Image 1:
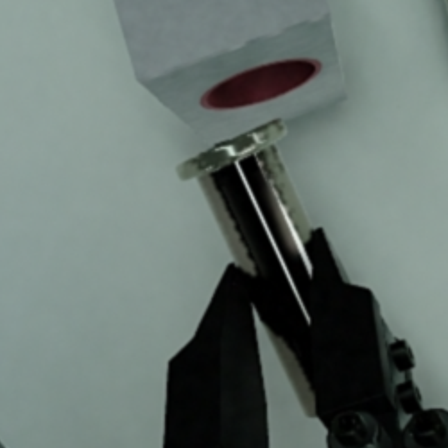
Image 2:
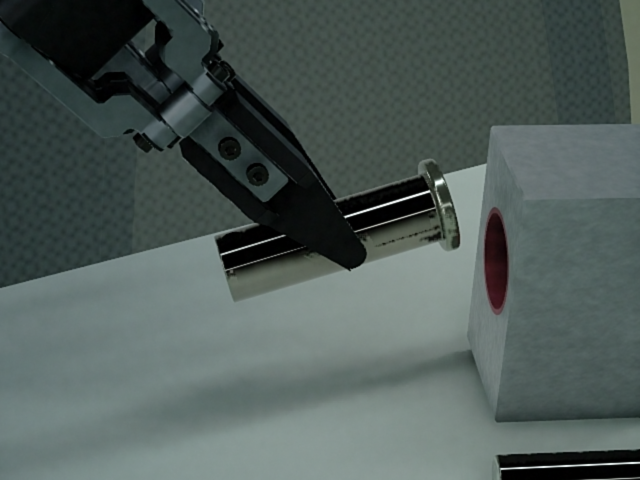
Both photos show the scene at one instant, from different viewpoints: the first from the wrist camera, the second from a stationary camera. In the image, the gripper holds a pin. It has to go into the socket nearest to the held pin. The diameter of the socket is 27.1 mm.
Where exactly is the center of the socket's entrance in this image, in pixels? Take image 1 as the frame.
[260, 85]

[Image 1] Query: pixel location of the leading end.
[226, 141]

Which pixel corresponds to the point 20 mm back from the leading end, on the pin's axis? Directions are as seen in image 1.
[263, 222]

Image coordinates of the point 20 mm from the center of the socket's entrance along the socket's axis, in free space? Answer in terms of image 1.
[284, 164]

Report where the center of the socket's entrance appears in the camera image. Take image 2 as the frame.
[495, 261]

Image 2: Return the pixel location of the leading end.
[445, 203]

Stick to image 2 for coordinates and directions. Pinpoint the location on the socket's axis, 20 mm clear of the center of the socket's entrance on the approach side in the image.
[425, 262]

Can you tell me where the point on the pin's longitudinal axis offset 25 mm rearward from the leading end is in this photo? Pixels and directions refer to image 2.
[360, 228]

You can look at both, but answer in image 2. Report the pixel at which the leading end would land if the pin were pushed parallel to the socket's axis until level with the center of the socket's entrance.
[493, 202]

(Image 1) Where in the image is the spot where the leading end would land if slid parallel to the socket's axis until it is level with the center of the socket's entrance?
[210, 85]

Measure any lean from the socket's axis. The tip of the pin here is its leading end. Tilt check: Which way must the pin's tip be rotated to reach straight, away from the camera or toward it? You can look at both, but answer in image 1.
The tip must be rotated 14° away from the camera.

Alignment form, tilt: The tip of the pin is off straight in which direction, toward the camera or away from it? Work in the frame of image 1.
The tip is off straight by 14° toward the camera.

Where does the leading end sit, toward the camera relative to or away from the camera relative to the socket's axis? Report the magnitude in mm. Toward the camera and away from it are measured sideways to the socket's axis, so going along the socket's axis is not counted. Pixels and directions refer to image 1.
12.2 mm toward

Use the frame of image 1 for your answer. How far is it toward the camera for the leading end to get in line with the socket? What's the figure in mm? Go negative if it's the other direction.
-12.2
